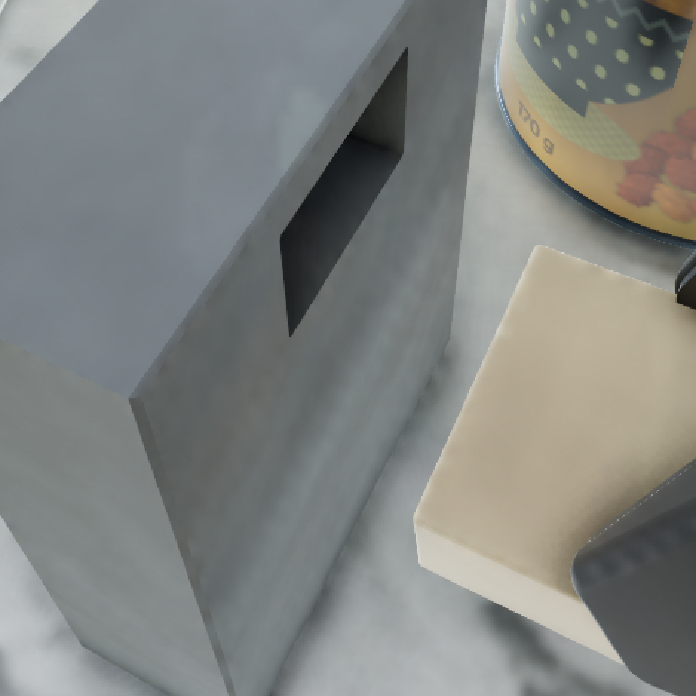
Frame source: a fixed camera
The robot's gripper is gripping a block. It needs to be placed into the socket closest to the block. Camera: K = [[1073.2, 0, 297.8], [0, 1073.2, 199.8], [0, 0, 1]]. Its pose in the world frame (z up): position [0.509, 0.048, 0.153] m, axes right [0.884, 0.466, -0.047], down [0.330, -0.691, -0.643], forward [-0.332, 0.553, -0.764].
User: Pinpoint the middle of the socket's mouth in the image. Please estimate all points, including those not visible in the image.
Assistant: (349, 190)
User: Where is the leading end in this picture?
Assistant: (475, 405)
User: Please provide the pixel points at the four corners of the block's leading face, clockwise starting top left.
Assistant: (536, 240), (526, 315), (417, 565), (410, 520)
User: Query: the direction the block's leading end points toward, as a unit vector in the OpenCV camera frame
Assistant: [-0.88, -0.33, 0.33]
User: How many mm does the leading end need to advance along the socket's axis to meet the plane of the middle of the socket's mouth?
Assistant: 18 mm
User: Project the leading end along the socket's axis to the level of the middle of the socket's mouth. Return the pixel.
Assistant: (277, 321)
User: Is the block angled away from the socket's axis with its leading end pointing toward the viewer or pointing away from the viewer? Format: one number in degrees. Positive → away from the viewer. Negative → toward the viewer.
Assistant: 0.1
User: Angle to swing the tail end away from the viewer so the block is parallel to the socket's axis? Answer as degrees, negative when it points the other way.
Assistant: 0.1
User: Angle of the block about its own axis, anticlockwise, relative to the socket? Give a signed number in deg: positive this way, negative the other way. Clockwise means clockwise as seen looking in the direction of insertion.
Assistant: 9.9
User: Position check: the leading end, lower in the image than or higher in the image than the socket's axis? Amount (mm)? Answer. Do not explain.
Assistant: Lower, 13 mm
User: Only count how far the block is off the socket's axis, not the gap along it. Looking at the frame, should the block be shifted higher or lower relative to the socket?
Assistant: Higher
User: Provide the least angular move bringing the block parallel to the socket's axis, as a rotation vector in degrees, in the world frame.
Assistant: [0, 0, 0]
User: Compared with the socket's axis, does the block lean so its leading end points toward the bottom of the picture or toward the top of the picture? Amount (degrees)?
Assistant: Up, 0.2°
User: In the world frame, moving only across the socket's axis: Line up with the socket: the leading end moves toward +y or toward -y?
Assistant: +y
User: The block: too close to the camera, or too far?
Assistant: Too close
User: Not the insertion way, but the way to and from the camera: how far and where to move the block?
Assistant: 6 mm farther from the camera
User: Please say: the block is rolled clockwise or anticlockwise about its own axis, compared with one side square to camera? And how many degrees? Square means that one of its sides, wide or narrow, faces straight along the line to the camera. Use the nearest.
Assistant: Clockwise, 19.0°
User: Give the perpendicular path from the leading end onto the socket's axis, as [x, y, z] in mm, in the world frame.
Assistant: [0.0, 14.4, 2.5]
